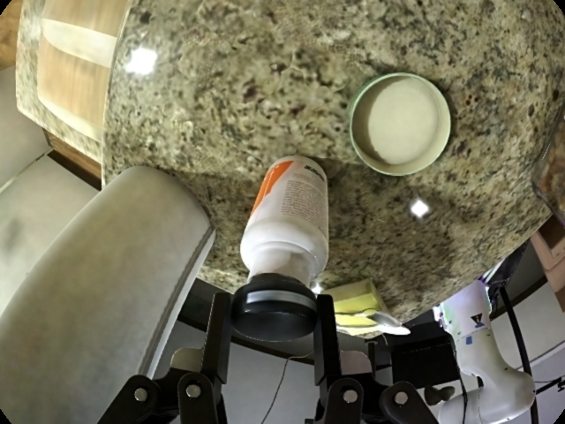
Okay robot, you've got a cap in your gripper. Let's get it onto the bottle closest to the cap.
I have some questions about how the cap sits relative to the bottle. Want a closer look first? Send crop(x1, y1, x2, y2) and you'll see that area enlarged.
crop(210, 240, 340, 370)
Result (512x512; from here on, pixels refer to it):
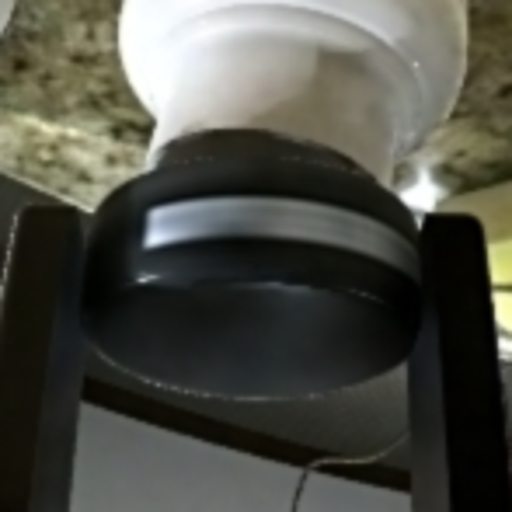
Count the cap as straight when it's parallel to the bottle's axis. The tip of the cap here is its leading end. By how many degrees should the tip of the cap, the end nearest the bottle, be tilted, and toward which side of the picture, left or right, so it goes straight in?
8° to the right
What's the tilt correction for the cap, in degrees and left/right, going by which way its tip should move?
8° right
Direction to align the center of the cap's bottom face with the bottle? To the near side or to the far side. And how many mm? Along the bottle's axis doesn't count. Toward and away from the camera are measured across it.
far side, 0.3 mm
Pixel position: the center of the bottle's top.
(264, 201)
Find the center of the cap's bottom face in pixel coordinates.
(254, 243)
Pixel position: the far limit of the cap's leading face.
(242, 309)
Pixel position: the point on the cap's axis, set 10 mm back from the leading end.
(253, 315)
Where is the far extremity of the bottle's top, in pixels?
(253, 258)
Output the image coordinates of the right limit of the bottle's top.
(388, 222)
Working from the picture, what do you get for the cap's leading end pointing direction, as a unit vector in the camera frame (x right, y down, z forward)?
[0.00, -0.64, 0.77]
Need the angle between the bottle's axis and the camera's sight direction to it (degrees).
59 deg
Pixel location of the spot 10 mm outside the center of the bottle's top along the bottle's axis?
(251, 270)
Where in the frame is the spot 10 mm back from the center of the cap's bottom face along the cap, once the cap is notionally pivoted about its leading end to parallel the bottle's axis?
(241, 314)
